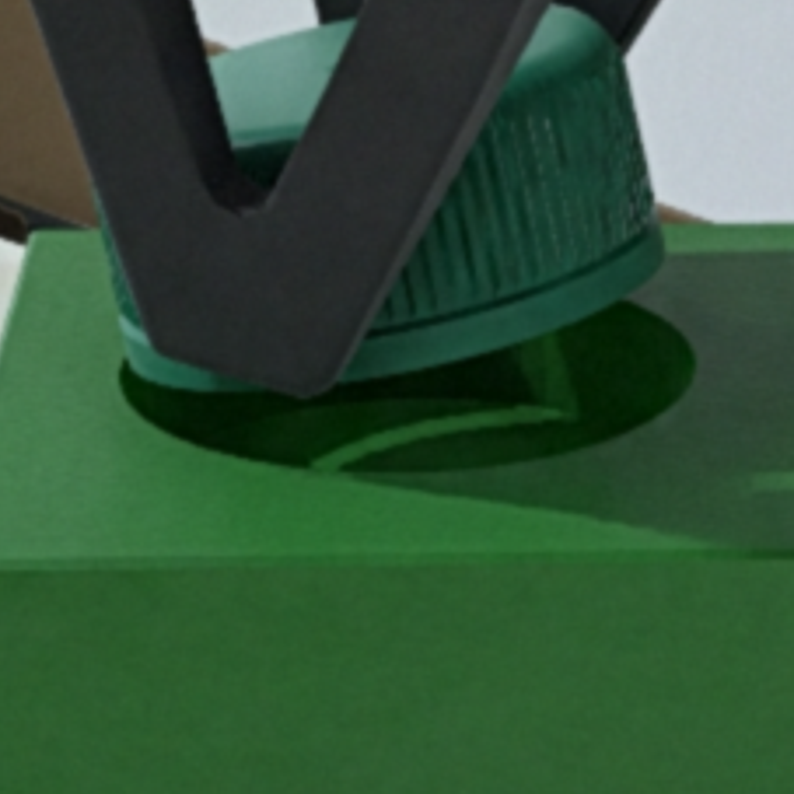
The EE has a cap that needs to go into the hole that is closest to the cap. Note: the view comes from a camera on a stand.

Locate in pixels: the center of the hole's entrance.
[408, 366]
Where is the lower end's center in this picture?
[397, 301]
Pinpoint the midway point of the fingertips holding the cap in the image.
[343, 283]
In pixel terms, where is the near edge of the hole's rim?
[412, 473]
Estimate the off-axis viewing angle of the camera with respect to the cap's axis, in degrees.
76°
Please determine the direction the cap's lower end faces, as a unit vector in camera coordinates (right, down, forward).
[0.18, 0.93, 0.32]
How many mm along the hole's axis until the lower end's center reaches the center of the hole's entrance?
5 mm
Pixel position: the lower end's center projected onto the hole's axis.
[406, 302]
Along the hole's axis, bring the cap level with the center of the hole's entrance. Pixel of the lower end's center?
[399, 365]
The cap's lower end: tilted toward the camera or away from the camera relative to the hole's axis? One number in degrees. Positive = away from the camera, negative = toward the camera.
-6
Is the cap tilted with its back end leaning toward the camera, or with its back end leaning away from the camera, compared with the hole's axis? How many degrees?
away, 6°
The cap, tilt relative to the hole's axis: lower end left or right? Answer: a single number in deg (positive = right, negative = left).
10
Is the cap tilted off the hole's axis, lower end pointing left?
no
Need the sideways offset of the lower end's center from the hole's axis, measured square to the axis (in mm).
1 mm
